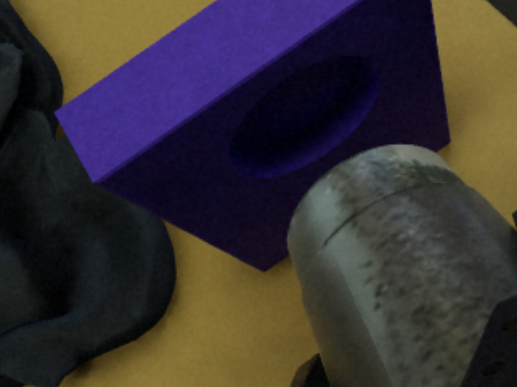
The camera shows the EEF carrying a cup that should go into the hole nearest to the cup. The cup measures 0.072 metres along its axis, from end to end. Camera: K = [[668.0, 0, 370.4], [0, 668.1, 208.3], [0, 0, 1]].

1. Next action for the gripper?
Tilt the cup's rear end 2° to the right and 18° away from the viewer, pivoting on its leading end. Move the cup 0.6 mm to the right and 5.9 mm away from the viewer. Then push it straight in.
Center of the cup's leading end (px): (369, 211)
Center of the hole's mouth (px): (308, 121)
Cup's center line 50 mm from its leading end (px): (465, 364)
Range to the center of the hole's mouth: 19.8 cm
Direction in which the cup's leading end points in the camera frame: [-0.43, -0.69, 0.58]
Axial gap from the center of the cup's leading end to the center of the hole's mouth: 35.3 mm
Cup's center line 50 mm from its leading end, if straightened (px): (480, 370)
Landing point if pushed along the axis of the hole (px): (301, 114)
